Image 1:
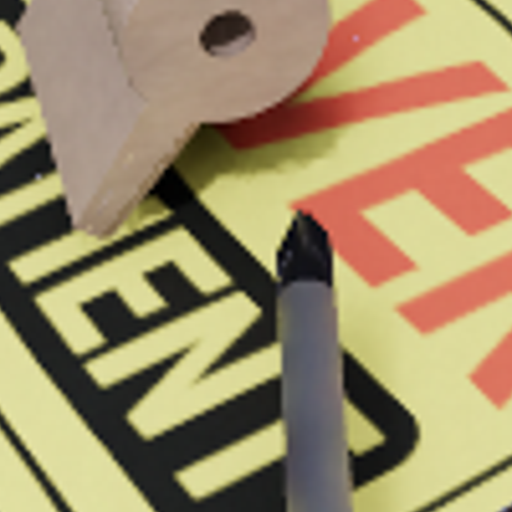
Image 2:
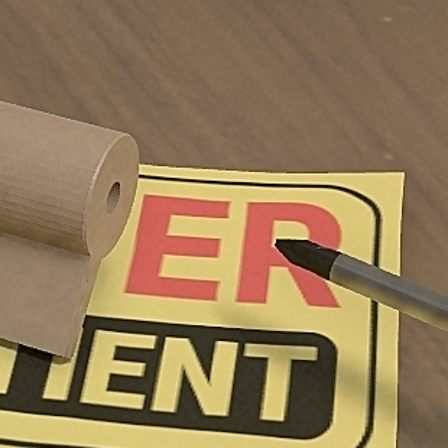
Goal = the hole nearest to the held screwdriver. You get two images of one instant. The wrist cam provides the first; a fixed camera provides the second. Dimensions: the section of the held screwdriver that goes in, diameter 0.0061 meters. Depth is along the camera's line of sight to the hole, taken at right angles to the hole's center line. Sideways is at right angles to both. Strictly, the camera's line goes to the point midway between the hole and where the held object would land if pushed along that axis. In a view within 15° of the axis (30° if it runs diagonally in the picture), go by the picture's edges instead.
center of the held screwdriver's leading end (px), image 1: (301, 214)
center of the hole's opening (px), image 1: (227, 35)
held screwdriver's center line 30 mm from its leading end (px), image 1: (313, 413)
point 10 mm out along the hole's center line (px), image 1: (247, 83)
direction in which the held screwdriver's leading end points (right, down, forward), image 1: [0.02, -0.61, 0.79]
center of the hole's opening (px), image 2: (113, 197)
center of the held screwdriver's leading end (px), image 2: (276, 242)
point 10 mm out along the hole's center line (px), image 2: (159, 210)
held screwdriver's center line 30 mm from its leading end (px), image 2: (410, 298)
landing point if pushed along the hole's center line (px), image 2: (112, 197)
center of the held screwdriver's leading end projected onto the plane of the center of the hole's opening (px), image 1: (225, 34)
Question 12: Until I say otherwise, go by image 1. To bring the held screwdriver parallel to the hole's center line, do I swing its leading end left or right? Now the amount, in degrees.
left, 12 degrees
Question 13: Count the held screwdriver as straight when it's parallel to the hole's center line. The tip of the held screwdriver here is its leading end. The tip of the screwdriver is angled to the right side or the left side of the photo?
It is angled to the right side.
